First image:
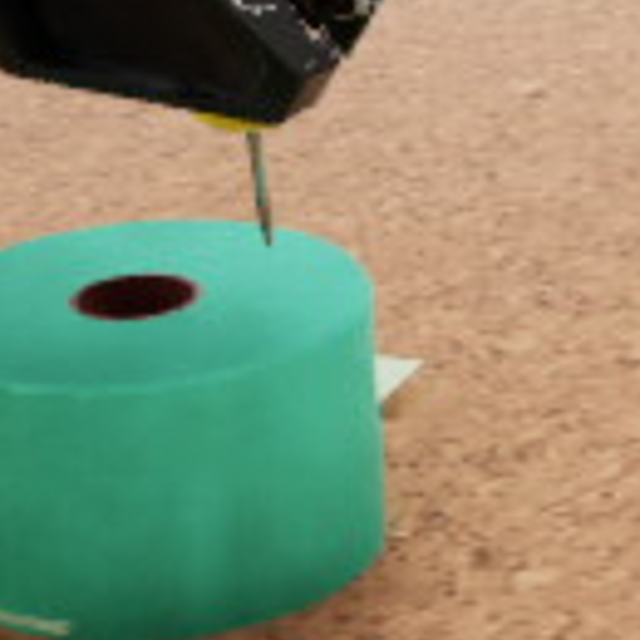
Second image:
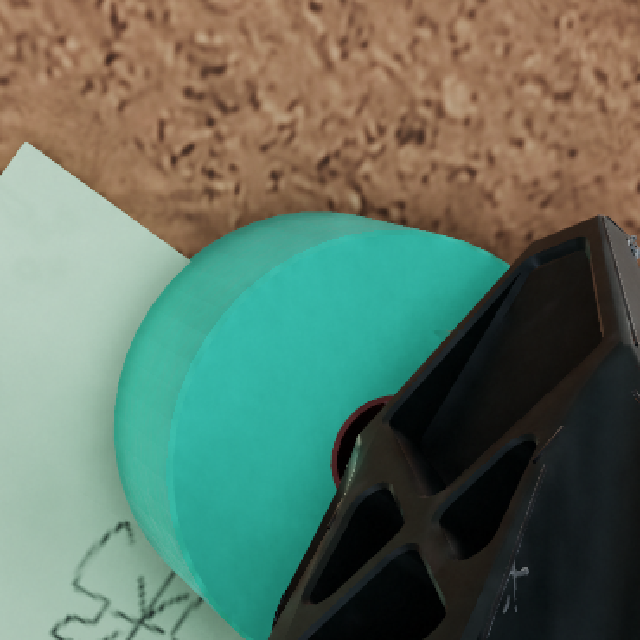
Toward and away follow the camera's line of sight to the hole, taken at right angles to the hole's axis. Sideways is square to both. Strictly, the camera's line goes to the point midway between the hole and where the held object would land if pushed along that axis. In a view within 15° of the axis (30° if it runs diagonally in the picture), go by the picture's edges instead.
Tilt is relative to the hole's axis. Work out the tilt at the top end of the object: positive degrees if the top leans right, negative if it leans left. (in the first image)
-3°
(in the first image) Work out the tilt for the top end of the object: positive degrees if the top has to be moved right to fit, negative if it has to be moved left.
+3°
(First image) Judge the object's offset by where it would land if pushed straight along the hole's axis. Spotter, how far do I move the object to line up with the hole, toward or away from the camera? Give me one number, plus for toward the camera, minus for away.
-1.7 mm
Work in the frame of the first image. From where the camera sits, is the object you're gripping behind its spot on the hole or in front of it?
In front
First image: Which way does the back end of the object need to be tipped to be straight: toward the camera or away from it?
The back end needs to be tipped away from the camera.
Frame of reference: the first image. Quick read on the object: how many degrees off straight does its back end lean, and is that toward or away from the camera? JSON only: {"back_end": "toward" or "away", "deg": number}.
{"back_end": "toward", "deg": 10}
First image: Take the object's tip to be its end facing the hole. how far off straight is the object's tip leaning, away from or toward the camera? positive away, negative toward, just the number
+10°
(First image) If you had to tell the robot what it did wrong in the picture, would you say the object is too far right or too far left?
I'd say it's too far right.
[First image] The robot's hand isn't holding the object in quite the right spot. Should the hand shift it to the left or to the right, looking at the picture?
It should shift it to the left.
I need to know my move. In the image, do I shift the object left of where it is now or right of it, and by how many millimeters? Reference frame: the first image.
Left of it, 9.9 mm
